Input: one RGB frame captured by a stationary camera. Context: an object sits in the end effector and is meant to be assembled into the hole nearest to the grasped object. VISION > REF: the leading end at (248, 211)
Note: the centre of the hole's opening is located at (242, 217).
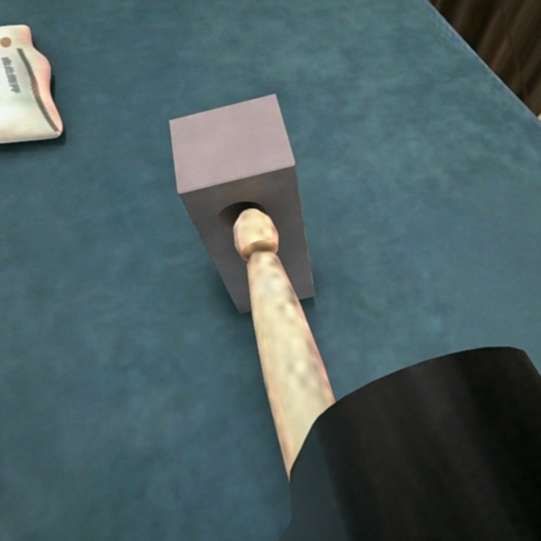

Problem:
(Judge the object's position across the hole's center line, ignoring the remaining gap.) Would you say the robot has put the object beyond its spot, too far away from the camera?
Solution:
No
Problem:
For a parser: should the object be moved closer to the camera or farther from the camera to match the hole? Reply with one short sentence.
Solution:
It should be moved farther from the camera.
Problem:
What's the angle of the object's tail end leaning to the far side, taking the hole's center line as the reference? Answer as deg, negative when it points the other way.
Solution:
-1.7
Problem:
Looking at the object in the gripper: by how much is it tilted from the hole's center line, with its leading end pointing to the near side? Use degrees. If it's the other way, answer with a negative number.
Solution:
-1.7
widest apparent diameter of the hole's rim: 51 px
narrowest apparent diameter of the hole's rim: 30 px
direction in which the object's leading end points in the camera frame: [-0.24, -0.82, 0.52]
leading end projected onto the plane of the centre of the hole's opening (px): (247, 206)
